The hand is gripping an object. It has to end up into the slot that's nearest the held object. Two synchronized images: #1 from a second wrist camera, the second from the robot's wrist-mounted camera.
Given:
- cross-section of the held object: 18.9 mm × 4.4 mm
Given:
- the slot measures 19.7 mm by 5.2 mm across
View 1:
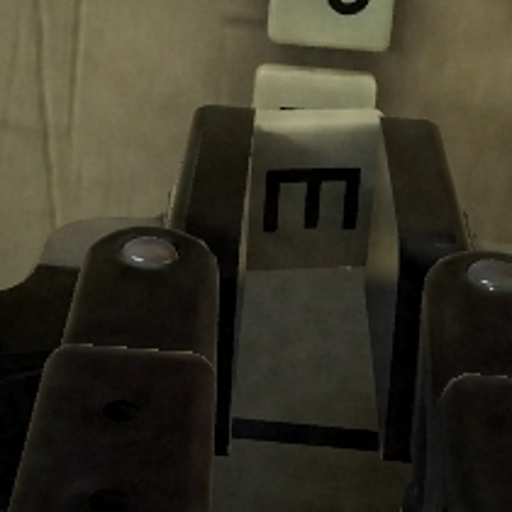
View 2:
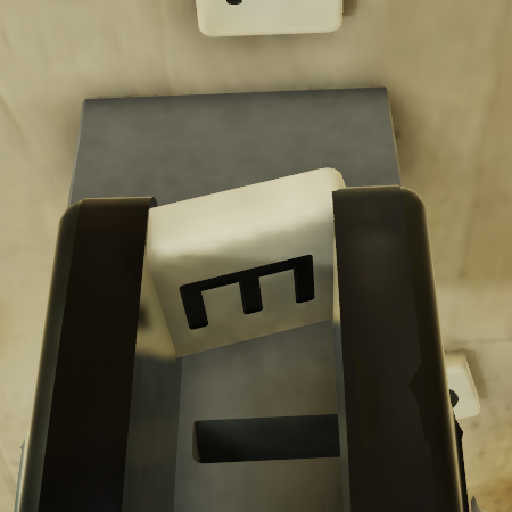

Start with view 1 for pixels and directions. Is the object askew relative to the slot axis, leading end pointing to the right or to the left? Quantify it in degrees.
0°
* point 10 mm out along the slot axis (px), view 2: (281, 387)
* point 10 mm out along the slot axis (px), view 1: (314, 356)
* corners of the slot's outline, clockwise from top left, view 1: (226, 416), (387, 431), (391, 453), (225, 437)
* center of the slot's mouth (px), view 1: (307, 434)
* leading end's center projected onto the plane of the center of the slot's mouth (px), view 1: (284, 432)
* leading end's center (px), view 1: (299, 262)
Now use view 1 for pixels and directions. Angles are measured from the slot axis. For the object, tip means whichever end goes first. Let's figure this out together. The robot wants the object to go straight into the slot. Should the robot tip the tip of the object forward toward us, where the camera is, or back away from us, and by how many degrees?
Forward toward us, 9 degrees.
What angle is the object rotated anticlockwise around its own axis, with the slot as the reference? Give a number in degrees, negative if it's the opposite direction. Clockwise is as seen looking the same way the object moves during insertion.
+12
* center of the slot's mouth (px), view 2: (283, 437)
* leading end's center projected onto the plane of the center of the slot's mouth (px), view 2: (258, 438)
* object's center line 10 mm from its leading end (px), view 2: (240, 268)
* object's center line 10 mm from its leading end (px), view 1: (305, 186)
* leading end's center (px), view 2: (248, 321)
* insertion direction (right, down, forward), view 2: [0.01, 0.69, 0.73]
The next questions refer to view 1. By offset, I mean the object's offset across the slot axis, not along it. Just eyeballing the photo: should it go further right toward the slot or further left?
It should go further right.
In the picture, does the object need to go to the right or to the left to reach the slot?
It needs to go to the right.
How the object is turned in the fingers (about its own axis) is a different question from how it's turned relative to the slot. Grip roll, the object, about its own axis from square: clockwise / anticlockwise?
anticlockwise
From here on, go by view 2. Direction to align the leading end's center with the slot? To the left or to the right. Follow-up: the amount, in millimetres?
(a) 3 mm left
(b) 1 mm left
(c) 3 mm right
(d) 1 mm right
c
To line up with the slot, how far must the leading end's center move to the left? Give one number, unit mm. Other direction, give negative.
-3
